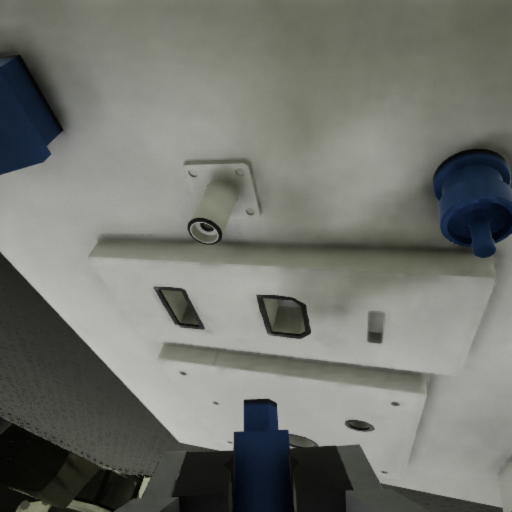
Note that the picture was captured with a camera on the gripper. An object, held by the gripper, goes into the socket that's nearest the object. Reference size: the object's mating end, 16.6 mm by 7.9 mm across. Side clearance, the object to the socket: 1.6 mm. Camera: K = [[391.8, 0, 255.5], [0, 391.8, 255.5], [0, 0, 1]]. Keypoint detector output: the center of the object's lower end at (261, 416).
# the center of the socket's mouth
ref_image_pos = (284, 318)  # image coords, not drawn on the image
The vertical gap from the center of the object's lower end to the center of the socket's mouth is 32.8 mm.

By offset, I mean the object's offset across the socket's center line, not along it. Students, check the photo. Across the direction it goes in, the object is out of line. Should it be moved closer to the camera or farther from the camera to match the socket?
Farther
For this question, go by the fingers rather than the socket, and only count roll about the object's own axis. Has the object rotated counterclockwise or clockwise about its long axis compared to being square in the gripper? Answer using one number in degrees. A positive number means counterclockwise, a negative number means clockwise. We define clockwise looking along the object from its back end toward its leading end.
0
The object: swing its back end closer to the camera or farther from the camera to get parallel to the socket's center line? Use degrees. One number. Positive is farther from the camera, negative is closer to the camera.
10
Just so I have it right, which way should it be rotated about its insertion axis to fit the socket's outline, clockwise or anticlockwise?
Anticlockwise
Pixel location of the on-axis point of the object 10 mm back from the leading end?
(262, 457)
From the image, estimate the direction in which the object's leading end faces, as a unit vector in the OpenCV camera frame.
[-0.02, -0.64, 0.77]
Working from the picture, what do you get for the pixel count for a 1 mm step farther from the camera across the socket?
1.7
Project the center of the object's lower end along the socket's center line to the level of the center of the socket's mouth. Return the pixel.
(284, 310)
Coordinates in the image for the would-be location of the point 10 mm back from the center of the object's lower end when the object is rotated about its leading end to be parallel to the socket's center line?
(251, 458)
